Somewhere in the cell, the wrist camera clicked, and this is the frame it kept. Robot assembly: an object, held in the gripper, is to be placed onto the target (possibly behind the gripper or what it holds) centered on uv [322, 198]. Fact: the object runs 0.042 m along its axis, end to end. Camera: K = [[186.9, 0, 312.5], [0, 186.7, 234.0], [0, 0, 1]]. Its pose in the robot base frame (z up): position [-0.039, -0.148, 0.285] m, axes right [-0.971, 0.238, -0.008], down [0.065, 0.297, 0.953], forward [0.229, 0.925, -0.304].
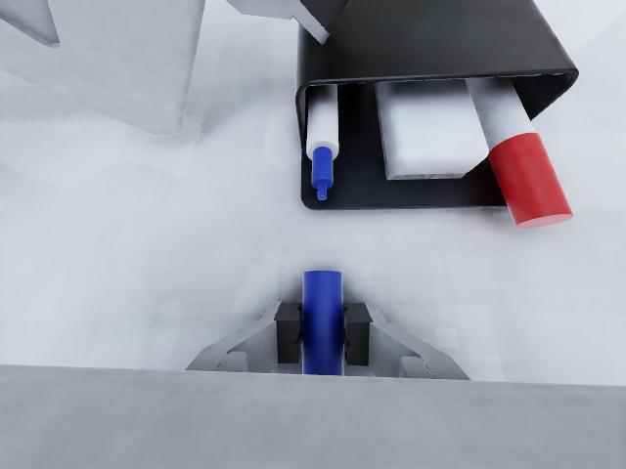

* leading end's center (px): (322, 273)
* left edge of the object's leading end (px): (303, 272)
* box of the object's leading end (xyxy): [303, 270, 342, 275]
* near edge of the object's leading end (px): (322, 270)
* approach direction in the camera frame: [0.01, -0.95, 0.30]
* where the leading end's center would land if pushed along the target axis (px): (322, 206)
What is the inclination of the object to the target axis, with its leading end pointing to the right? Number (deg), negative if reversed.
0
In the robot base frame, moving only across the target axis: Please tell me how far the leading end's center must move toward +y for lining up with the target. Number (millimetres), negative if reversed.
-8
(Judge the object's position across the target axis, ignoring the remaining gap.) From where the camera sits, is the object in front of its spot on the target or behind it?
behind
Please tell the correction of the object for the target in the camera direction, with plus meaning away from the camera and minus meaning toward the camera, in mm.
-9 mm
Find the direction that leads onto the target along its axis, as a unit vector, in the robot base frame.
[0.00, 0.00, -1.00]
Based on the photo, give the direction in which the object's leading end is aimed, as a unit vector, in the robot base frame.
[0.00, 0.01, -1.00]
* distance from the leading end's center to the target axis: 9 mm
